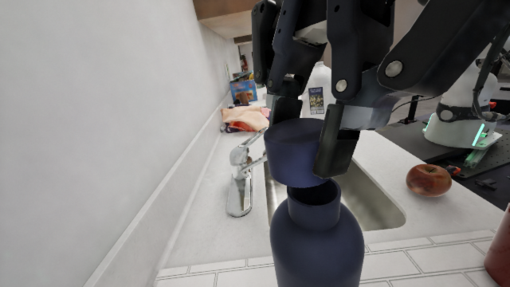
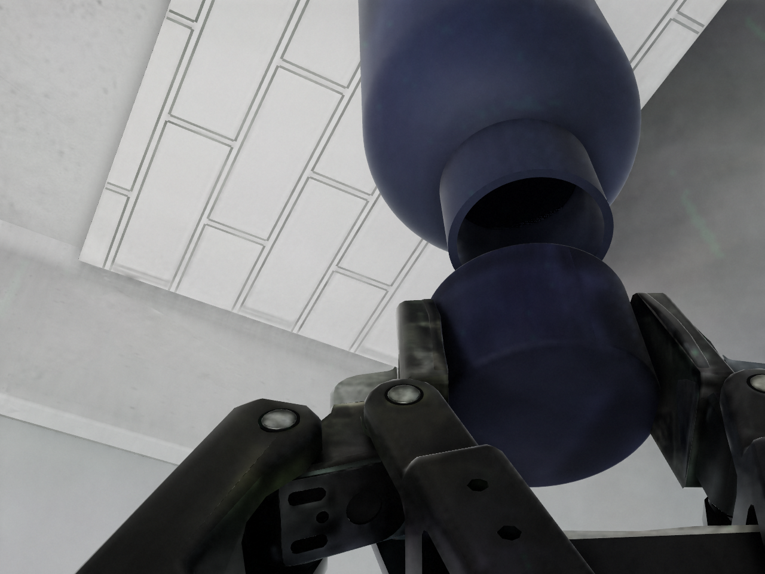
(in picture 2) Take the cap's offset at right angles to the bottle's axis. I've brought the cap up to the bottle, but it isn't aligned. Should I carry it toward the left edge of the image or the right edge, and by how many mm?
The right edge, 5.5 mm

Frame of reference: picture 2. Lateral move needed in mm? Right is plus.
5.5 mm

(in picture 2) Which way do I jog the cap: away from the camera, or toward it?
toward
